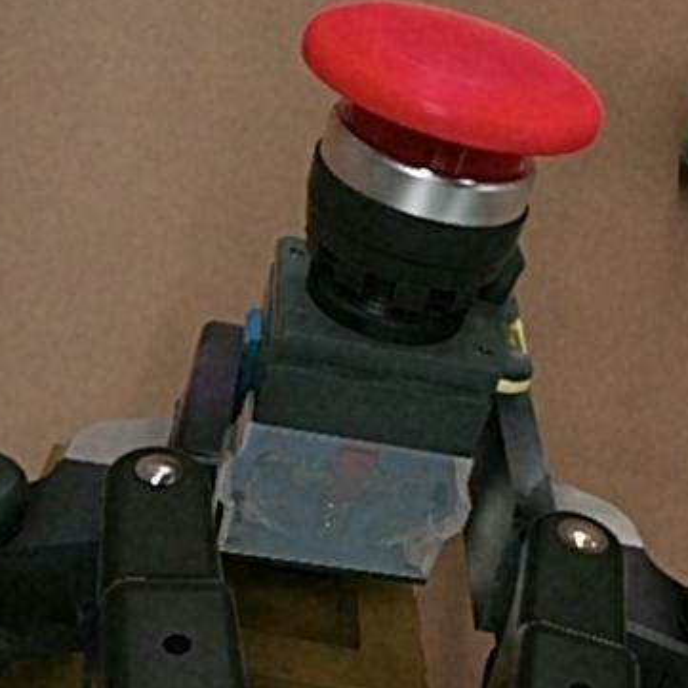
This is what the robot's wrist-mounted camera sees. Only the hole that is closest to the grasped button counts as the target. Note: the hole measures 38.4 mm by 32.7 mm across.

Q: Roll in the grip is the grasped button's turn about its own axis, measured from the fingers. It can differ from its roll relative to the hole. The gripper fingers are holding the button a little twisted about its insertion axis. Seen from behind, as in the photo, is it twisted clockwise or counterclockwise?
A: Counterclockwise
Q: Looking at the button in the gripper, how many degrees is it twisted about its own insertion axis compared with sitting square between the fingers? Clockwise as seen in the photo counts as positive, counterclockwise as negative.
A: -4°
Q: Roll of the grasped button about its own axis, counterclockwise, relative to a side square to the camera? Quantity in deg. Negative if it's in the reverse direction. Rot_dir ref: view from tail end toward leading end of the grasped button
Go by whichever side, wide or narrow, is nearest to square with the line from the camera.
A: 12
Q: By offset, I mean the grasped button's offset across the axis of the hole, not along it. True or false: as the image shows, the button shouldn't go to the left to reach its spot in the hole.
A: False
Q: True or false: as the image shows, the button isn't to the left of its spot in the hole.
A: True
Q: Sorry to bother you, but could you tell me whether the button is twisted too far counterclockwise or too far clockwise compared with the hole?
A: Counterclockwise
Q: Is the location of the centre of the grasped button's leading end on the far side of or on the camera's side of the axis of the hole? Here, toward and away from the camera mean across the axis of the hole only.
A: Far side
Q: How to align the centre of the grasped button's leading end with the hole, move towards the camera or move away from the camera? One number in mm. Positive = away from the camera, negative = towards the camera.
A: -4
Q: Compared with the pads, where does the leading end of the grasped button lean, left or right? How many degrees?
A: Left, 3°
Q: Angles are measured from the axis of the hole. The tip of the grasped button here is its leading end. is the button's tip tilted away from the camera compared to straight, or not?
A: yes
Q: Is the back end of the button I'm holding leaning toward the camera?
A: Yes.
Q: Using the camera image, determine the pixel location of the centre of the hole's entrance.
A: (241,561)
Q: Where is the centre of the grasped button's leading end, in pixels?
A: (319,513)
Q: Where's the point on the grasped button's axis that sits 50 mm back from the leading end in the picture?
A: (402,245)
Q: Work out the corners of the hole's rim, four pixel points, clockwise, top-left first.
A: (137,483), (353,530), (361,650), (101,601)
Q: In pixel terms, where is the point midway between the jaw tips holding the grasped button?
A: (353,390)
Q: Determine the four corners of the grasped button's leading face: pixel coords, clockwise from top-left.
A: (225,443), (407,472), (422,591), (213,563)
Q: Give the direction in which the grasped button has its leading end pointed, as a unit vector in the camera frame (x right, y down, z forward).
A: [-0.28, 0.83, 0.49]
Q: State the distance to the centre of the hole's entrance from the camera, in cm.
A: 17.4 cm
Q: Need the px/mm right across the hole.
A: 6.3
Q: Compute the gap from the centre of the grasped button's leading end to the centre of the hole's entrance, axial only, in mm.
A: 10 mm
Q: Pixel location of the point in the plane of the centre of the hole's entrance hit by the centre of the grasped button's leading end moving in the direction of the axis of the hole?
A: (303,564)
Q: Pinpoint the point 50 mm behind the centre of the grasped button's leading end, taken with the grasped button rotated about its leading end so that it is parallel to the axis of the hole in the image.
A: (411,226)
